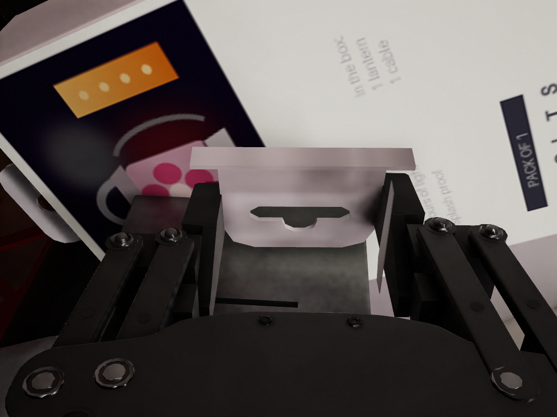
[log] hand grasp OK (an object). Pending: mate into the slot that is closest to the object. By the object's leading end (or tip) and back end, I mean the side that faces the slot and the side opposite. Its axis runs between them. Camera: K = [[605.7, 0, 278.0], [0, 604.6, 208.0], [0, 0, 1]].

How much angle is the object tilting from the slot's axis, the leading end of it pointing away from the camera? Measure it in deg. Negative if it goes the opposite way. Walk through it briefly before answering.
If it were straight, the object would be seen about 46° from end-on
It's seen about 39° from end-on
Its back end leans 46 - 39 = 7° towards the camera, so its leading end points away from the camera
Answer: 7
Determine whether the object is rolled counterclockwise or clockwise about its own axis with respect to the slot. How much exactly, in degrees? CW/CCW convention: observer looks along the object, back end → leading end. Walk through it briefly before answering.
Across its leading end, its midline runs from (241, 244) to (355, 245)
Matched to the slot, that would run from (241, 242) to (355, 248)
So it's rolled about 3° counterclockwise
Answer: Counterclockwise, 3°
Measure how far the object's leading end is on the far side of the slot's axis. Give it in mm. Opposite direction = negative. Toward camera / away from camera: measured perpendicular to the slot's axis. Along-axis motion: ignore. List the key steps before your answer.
Leading end at (298, 245), slot at (220, 300)
Gap along the axis ≈ 6.8 mm
Pushed straight in, it lands at (297, 262)
Its miss has a component of 36.6 px away from the camera
Scale that way ≈ 2.73 px/mm
Offset = 36.6 / 2.73 = 13.4 mm
Answer: 13.4
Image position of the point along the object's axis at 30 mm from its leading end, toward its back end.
(302, 166)
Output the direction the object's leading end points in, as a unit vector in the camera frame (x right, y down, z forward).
[0.00, 0.67, 0.74]
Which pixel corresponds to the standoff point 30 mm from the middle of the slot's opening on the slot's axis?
(213, 215)
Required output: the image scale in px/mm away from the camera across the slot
2.9
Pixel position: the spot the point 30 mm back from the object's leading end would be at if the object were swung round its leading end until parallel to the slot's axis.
(302, 156)
